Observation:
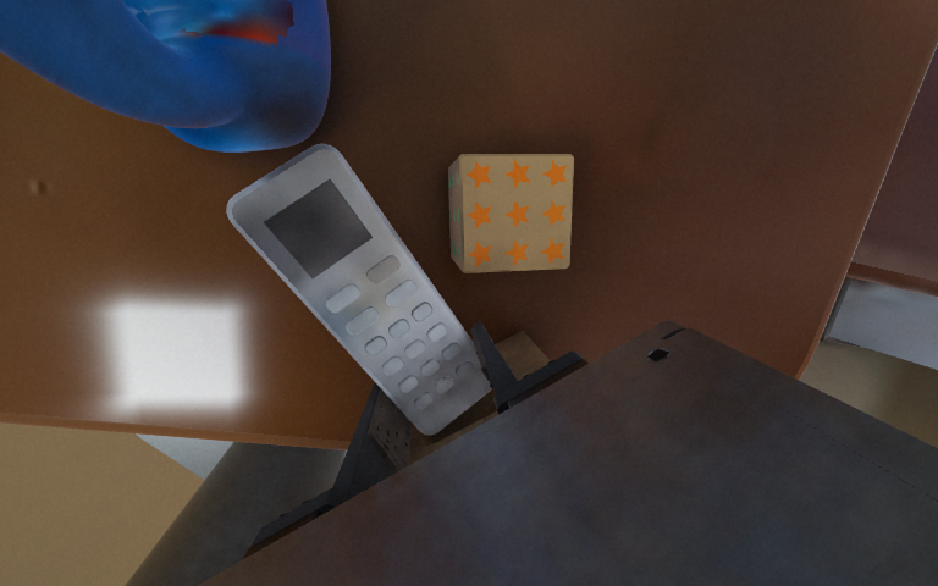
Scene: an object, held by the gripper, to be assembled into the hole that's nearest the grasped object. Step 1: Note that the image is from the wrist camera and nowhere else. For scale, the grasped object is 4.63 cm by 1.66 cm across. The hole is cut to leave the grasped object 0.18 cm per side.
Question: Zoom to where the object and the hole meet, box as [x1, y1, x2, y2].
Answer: [160, 106, 640, 586]
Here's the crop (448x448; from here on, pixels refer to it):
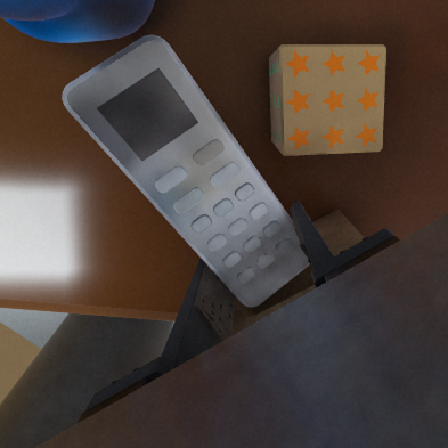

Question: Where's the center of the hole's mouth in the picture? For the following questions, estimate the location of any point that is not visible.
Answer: (284, 288)

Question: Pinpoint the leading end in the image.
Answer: (281, 278)

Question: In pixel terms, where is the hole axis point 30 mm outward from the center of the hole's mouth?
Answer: (259, 243)

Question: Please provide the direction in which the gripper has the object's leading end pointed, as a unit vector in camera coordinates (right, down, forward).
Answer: [0.48, 0.75, 0.45]

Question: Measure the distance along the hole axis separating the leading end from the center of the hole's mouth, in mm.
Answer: 3 mm

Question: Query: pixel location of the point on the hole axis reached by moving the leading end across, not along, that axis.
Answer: (281, 283)

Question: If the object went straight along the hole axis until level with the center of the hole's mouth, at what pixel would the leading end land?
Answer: (284, 283)

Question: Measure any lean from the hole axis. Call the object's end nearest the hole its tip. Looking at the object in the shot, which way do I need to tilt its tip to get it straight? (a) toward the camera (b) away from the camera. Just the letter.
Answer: a

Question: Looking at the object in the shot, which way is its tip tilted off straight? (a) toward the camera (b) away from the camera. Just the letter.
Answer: b

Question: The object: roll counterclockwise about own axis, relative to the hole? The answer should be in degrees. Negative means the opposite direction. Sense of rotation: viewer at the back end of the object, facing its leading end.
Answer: 9

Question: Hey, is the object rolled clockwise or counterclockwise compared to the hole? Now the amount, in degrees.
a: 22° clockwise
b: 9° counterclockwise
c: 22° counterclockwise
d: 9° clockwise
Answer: b

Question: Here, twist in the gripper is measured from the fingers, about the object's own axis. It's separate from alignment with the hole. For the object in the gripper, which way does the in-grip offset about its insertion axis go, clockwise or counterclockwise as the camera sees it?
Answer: counterclockwise

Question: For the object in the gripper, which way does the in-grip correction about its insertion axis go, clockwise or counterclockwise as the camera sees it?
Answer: clockwise

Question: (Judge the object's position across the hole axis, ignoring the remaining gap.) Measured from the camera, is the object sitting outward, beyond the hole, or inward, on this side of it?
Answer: Outward

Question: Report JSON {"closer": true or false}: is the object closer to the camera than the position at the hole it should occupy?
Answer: {"closer": false}
